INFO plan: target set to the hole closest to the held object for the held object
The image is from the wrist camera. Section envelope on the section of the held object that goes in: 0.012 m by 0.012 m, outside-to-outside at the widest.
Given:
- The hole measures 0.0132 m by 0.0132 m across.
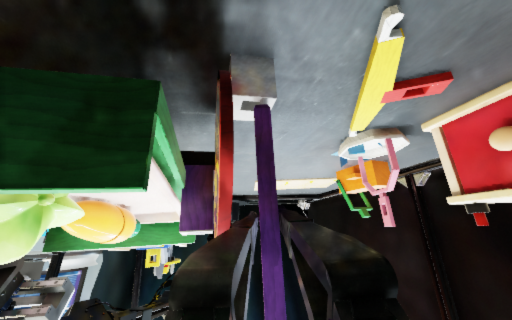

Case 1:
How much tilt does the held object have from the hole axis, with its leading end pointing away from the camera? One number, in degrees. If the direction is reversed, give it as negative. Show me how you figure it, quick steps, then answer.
If it were straight, the held object would be seen about 58° from end-on
It's seen about 61° from end-on
Its rear end leans 61 - 58 = 3° farther from the camera, so its leading end points closer to the camera
Final answer: -3

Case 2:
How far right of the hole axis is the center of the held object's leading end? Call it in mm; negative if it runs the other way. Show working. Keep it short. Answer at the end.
Leading end at (261, 107), hole at (250, 106)
Gap along the axis ≈ 3.0 mm
Pushed straight in, it lands at (261, 103)
Its miss has a component of 11.5 px right
Scale that way ≈ 1.32 px/mm
Offset = 11.5 / 1.32 = 8.7 mm
Final answer: 8.7

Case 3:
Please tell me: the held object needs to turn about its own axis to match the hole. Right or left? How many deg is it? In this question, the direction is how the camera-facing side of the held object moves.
right, 14 degrees

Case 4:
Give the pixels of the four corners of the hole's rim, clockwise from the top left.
(242, 100), (260, 101), (256, 111), (240, 110)

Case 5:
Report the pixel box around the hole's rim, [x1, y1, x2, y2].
[240, 100, 260, 111]

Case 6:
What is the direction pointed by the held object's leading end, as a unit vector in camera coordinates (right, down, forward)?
[-0.05, -0.96, 0.26]
